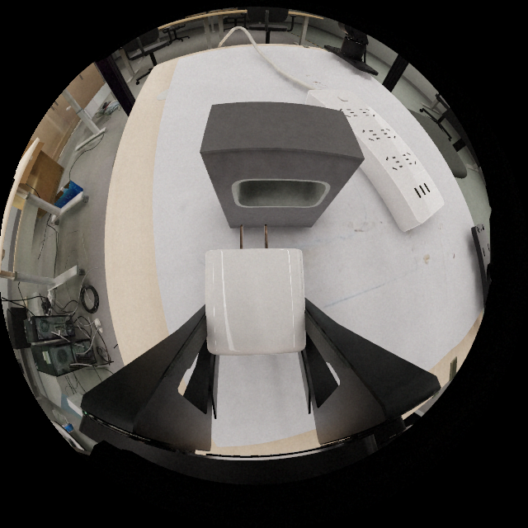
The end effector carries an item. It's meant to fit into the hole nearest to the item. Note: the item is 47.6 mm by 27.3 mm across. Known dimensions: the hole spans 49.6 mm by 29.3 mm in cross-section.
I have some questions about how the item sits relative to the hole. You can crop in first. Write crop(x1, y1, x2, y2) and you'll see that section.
crop(140, 130, 400, 390)
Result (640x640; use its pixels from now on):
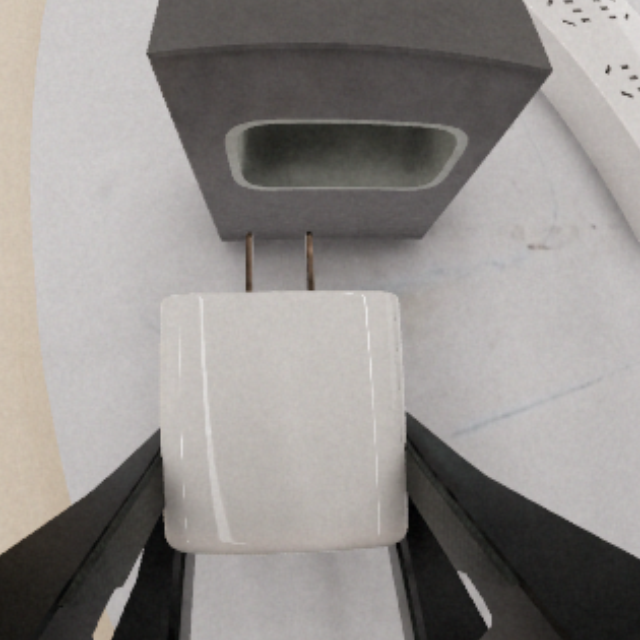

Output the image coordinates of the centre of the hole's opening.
[345, 158]

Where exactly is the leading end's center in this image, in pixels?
[278, 232]

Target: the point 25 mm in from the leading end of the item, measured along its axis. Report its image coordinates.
[281, 344]

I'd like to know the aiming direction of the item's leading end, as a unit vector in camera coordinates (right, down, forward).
[-0.03, -0.98, 0.18]

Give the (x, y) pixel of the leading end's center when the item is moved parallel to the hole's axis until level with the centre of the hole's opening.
[278, 163]

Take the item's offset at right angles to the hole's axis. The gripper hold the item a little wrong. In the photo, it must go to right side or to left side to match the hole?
Right side

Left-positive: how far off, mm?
15.9 mm

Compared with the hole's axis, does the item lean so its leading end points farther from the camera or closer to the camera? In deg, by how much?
1.2° farther

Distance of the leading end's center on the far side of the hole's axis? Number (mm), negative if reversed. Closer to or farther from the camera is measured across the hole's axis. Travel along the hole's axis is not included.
1.0

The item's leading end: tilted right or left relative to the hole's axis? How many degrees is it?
0.0°

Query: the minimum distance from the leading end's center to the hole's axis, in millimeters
15.9
